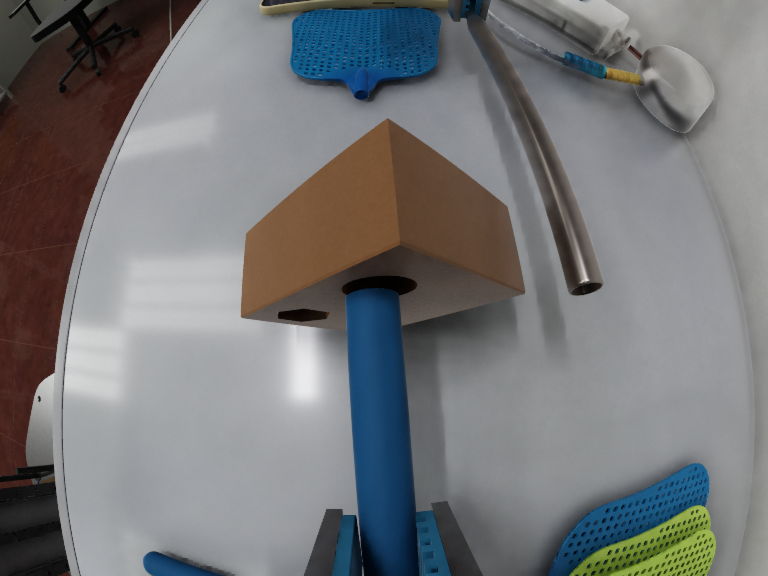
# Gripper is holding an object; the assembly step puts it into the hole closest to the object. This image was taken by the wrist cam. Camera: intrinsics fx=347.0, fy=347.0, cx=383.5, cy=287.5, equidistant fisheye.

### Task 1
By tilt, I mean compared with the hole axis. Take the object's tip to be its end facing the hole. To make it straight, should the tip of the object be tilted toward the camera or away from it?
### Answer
The tip should be tilted 2° toward the camera.
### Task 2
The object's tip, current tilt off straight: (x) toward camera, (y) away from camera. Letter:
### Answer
y
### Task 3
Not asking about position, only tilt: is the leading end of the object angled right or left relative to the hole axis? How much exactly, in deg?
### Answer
0°
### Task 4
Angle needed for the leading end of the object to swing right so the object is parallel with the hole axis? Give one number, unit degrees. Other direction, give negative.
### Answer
0
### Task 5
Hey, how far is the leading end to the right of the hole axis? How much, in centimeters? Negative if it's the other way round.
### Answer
-0.2
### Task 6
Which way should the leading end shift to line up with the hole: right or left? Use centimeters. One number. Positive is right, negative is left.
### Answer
0.2
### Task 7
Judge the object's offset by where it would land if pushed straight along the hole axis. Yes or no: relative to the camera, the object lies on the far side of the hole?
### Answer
Yes
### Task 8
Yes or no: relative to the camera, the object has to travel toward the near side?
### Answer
Yes
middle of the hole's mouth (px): x=379, y=288
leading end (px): x=372, y=296
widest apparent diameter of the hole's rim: 76 px
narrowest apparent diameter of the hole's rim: 22 px
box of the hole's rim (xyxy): [341, 275, 417, 298]
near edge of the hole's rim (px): x=379, y=275
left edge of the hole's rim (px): x=341, y=290
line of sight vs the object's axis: 72°
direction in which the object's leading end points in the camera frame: [-0.07, -0.94, 0.33]
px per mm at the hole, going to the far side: 1.3
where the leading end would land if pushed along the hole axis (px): x=371, y=292
